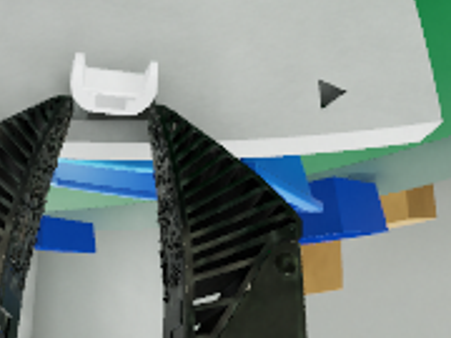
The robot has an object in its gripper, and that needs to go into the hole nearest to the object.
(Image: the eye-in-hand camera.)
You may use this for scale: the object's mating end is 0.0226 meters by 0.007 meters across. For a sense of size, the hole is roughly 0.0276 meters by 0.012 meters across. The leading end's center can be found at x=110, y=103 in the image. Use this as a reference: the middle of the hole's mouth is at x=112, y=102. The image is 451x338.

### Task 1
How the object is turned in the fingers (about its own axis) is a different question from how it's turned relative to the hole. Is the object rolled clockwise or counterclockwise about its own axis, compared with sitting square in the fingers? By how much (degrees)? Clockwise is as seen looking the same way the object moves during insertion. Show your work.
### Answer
Across its leading end, its midline runs from x=86, y=100 to x=133, y=106
Square in the fingers, that would run from x=86, y=100 to x=133, y=105
So it's rolled about 1° clockwise
Answer: Clockwise, 1°
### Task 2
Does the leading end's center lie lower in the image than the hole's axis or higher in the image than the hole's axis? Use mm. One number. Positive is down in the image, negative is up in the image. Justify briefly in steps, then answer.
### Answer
Leading end at x=110, y=103, hole at x=112, y=102
Gap along the axis ≈ 4.6 mm
Pushed straight in, it lands at x=113, y=108
Its miss has a component of 5.6 px down in the image
Scale that way ≈ 2.95 px/mm
Offset = 5.6 / 2.95 = 1.9 mm
Answer: 1.9
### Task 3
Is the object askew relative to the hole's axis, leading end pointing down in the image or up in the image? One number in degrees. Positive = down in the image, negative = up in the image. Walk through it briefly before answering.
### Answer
Leading end at x=110, y=103
20 mm back along its center line: x=113, y=81
If it were straight, that would be at x=93, y=78
The difference has a component of 3.4 px down in the image
At about 3.39 px/mm, that's 3.4 / 3.39 = 1.0 mm
Its back end leans asin(1.0 / 20) = 3° that way, so its leading end points up in the image
Answer: -3
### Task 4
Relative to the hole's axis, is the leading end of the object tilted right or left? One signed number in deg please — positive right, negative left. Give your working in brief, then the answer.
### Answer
Leading end at x=110, y=103
20 mm back along its center line: x=113, y=81
If it were straight, that would be at x=93, y=78
The difference has a component of 19.5 px right
At about 3.61 px/mm, that's 19.5 / 3.61 = 5.4 mm
Its back end leans asin(5.4 / 20) = 16° that way, so its leading end points left
Answer: -16
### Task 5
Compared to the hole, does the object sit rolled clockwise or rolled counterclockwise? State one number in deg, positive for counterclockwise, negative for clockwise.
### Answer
-2
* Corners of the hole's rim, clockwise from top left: x=73, y=85, x=156, y=84, x=155, y=120, x=69, y=120
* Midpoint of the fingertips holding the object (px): x=112, y=89
